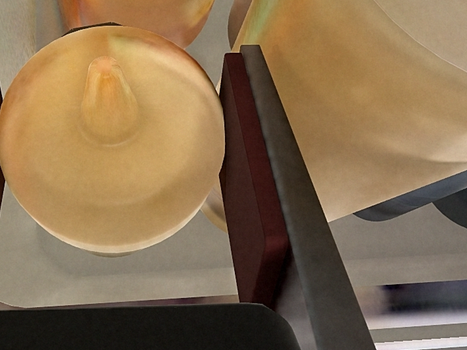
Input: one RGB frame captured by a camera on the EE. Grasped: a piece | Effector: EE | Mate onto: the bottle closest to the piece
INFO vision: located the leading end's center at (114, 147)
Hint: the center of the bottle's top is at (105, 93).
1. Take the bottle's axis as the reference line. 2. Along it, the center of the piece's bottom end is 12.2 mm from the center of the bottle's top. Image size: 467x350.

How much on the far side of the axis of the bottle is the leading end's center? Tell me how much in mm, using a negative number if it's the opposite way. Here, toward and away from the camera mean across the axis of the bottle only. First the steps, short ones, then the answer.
Leading end at (114, 147), bottle at (105, 93)
Gap along the axis ≈ 12.2 mm
Pushed straight on, it lands at (115, 161)
Its miss has a component of 68.5 px towards the camera
Scale that way ≈ 4.22 px/mm
Offset = 68.5 / 4.22 = 16.2 mm
Answer: -16.2
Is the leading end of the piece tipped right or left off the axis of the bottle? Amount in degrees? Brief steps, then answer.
Leading end at (114, 147)
30 mm back along its center line: (107, 95)
If it were straight, that would be at (111, 97)
The difference has a component of 3.8 px left
At about 6.46 px/mm, that's 3.8 / 6.46 = 0.6 mm
Its rear end leans asin(0.6 / 30) = 1° that way, so its leading end points right
Answer: Right, 1°
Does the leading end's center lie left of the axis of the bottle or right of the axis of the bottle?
Right
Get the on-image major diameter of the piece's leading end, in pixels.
209 px
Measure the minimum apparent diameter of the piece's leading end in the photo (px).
200 px
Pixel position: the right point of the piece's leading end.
(217, 139)
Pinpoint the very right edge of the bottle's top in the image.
(183, 88)
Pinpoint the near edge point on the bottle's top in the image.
(111, 170)
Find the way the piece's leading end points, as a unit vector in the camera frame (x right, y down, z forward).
[-0.03, 0.31, 0.95]
